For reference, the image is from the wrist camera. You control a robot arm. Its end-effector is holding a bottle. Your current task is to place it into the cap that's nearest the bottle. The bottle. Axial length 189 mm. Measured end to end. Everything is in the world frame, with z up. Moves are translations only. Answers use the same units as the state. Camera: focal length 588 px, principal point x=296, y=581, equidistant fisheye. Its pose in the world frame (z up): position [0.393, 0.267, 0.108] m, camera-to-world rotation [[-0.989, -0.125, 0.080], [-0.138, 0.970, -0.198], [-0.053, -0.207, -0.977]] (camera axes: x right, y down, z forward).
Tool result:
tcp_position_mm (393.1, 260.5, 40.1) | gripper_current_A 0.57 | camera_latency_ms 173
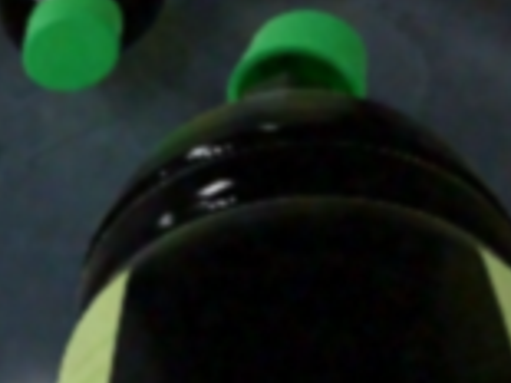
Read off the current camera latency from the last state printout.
173 ms
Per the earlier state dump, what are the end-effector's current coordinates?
(393.1, 260.5, 40.1)
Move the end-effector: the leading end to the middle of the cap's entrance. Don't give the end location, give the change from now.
(-0.2, -6.2, 1.5)
